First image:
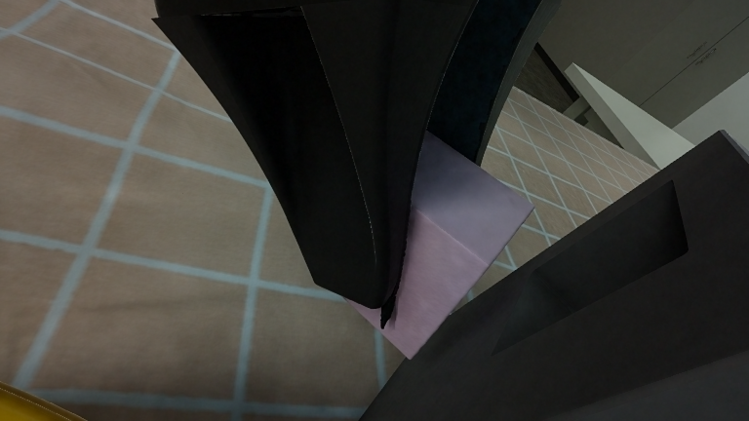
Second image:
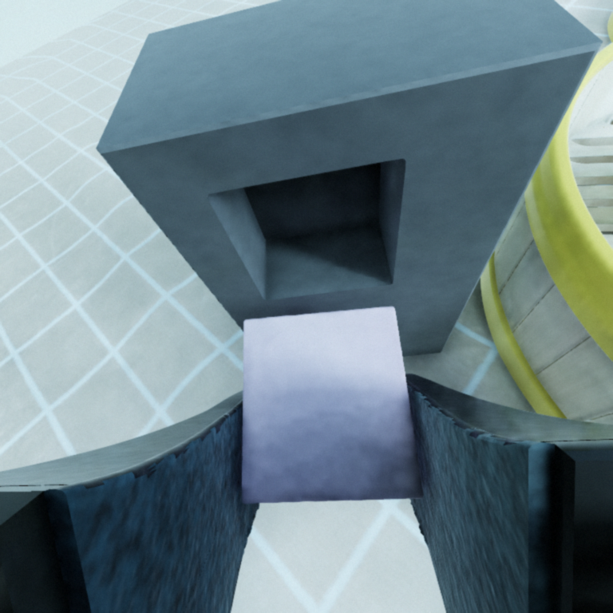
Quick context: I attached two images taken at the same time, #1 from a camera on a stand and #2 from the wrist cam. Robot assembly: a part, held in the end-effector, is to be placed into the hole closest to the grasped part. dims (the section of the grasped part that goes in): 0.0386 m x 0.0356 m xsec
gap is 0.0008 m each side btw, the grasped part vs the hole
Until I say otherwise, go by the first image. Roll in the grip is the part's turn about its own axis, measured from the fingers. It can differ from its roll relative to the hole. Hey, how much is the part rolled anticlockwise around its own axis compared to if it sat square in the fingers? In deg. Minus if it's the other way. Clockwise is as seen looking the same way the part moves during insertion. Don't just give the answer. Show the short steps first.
Across its leading end, its midline runs from (440, 322) to (519, 233)
Square in the fingers, that would run from (441, 322) to (519, 233)
So it's rolled about 1° anticlockwise
So: 1
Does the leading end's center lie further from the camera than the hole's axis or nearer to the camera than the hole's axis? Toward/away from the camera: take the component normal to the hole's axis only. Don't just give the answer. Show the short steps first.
The first image: leading end at (475, 283), hole at (583, 265)
The second image: leading end at (323, 330), hole at (317, 248)
Let g be the gap along the axis, d the offset away from the first image's camera, and s the offset to the right in the first image
s ≈ -20.4 mm
In the first image it looks 12.4 mm out along the axis: 0.96 g + 0.28 d + 0.03 s = 12.4
In the second image it looks -0.5 mm across the axis (right is positive): -0.83 d - 0.56 s = -0.5
Solving: g = 9.4 mm, d = 14.4 mm
So: further
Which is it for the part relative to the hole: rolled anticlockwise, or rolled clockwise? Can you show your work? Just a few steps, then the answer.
Across its leading end, its midline runs from (440, 322) to (519, 233)
Matched to the hole, that would run from (439, 324) to (520, 232)
So it's rolled about 2° clockwise
So: clockwise
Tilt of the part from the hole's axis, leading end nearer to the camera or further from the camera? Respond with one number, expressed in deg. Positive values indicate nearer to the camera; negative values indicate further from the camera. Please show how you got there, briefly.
If it were straight, the part would be seen about 81° from end-on
It's seen about 88° from end-on
Its tail end leans 88 - 81 = 7° further from the camera, so its leading end points nearer to the camera
So: 7
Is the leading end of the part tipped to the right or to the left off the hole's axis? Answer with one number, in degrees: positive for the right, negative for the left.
8
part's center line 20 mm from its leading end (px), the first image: (416, 234)
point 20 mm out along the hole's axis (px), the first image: (514, 197)
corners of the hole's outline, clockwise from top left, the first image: (530, 272), (672, 178), (689, 252), (490, 357)
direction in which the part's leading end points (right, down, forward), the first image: [0.73, 0.62, -0.28]
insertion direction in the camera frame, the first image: [0.67, 0.72, -0.15]
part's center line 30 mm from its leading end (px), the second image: (331, 443)
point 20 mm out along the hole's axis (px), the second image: (324, 323)
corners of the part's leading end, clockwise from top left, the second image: (242, 315), (394, 301), (380, 341), (277, 349)
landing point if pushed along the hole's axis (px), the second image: (320, 302)
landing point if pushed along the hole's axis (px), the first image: (502, 311)
